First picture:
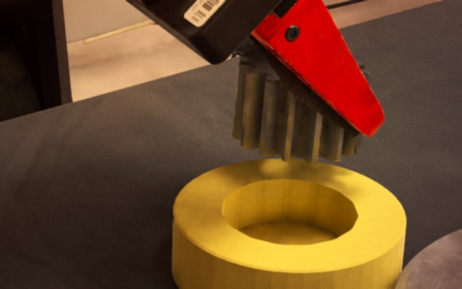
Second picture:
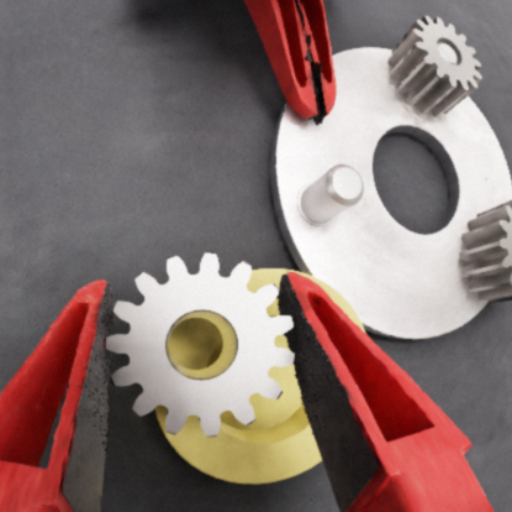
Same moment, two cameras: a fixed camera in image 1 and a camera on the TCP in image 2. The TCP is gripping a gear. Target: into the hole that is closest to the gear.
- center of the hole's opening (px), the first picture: x=289, y=210
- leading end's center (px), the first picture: x=296, y=139
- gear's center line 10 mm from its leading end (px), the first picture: x=299, y=111
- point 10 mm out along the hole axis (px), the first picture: x=291, y=183
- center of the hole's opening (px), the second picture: x=271, y=381
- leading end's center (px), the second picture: x=196, y=343
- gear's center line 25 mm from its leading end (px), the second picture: x=201, y=344
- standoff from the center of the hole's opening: 0.0109 m
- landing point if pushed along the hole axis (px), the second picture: x=191, y=340
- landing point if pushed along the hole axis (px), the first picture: x=294, y=169
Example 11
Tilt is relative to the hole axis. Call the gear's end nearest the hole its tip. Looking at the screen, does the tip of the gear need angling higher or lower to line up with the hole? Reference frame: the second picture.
Higher
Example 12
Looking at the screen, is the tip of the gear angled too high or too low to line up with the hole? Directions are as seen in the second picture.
Too low
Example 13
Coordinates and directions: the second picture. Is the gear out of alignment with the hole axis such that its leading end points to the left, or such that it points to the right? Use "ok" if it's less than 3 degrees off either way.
right
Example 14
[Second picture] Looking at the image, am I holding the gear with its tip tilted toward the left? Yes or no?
No
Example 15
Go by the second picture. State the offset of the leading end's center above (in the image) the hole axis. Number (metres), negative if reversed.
0.0147
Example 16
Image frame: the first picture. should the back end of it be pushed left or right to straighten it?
left
